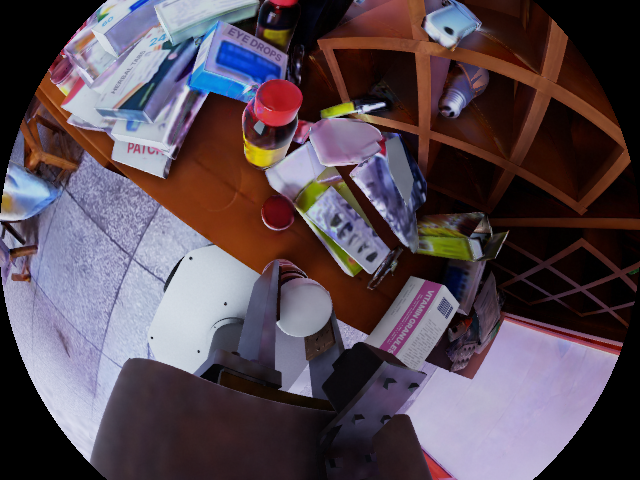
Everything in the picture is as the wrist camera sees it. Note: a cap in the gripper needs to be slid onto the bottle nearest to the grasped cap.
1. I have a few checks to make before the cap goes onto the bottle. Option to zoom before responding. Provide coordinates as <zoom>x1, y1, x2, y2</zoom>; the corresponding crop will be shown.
<zoom>250, 250, 350, 350</zoom>
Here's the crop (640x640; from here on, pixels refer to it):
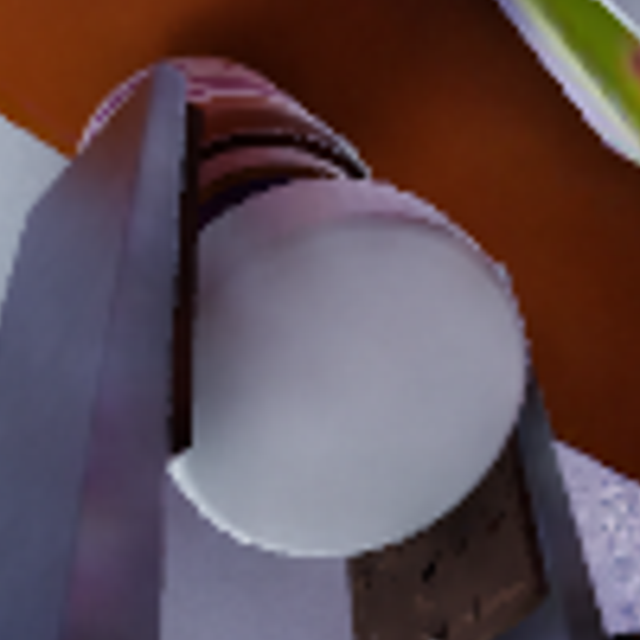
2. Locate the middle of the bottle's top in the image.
(277, 296)
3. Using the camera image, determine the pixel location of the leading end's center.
(319, 350)
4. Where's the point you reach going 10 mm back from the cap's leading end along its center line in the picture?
(351, 394)
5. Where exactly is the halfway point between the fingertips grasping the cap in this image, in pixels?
(271, 250)
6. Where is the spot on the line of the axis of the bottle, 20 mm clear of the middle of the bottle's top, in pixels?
(319, 355)
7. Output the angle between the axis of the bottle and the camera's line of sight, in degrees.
20.9°
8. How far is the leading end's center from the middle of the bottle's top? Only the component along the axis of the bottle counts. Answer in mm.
18.7 mm
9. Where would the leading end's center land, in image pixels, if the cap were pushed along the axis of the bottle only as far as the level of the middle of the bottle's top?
(281, 296)
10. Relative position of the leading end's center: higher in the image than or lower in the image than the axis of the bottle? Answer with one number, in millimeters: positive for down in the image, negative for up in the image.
0.0
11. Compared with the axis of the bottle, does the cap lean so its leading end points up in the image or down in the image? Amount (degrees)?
up, 5.6°
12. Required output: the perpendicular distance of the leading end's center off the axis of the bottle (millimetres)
0.4 mm
